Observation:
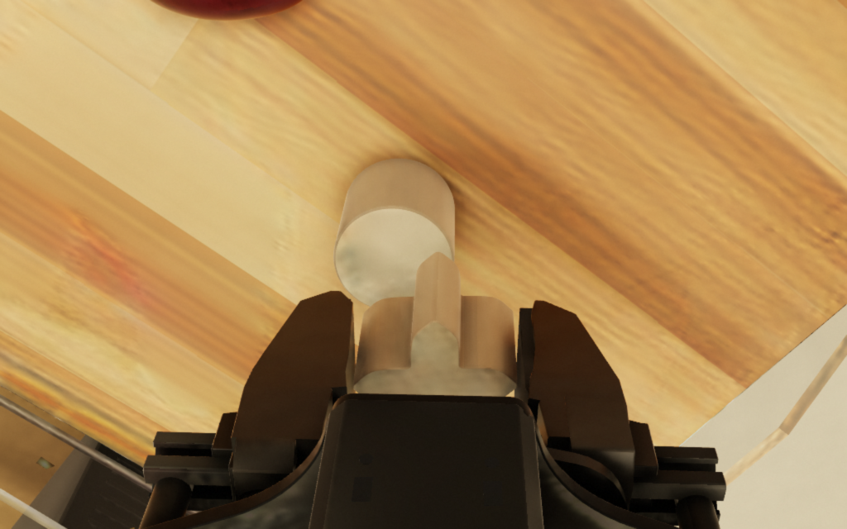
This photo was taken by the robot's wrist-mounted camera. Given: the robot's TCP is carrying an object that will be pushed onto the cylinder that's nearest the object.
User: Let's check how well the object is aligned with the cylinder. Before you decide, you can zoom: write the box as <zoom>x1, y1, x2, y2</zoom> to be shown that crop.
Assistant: <zoom>220, 70, 620, 470</zoom>
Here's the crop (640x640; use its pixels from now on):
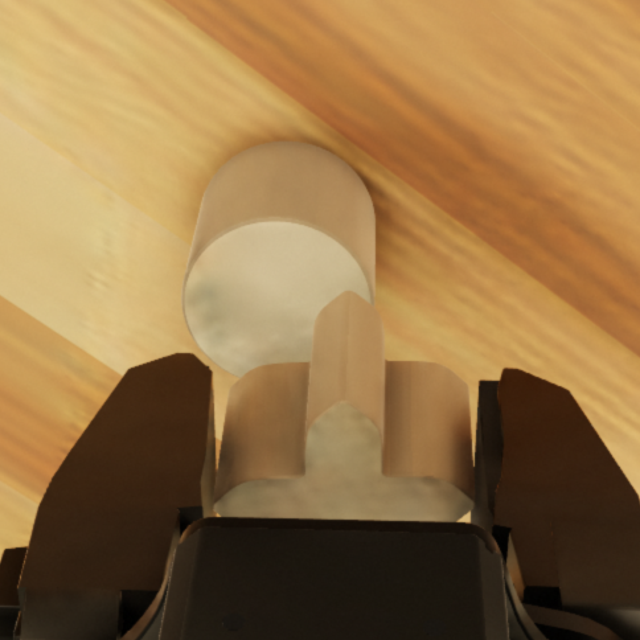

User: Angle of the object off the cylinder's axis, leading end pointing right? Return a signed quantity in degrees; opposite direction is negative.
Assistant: 0

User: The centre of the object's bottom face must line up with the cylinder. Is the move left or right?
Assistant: Left

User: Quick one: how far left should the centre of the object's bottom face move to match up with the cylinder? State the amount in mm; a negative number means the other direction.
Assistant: 11.0

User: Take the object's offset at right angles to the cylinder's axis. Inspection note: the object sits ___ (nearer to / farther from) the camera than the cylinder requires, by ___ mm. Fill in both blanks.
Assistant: Farther from, 2.3 mm

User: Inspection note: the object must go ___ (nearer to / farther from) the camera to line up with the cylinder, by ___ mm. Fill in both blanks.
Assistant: Nearer to, 2.3 mm

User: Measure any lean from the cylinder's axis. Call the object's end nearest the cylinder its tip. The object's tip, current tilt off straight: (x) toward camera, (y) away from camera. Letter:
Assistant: x

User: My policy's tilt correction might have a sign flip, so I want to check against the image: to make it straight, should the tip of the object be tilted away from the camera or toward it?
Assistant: The tip should be tilted away from the camera.

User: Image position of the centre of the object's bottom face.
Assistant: [348, 388]

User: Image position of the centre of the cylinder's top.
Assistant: [277, 306]

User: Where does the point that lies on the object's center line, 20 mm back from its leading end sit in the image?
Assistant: [344, 483]

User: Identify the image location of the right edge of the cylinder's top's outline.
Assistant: [374, 313]

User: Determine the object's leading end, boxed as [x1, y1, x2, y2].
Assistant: [223, 284, 474, 484]

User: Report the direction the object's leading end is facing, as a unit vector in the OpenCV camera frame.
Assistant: [0.04, -0.57, 0.82]

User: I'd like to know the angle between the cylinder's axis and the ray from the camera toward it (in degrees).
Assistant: 29°

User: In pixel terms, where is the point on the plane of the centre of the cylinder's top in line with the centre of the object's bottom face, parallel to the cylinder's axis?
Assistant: [350, 325]
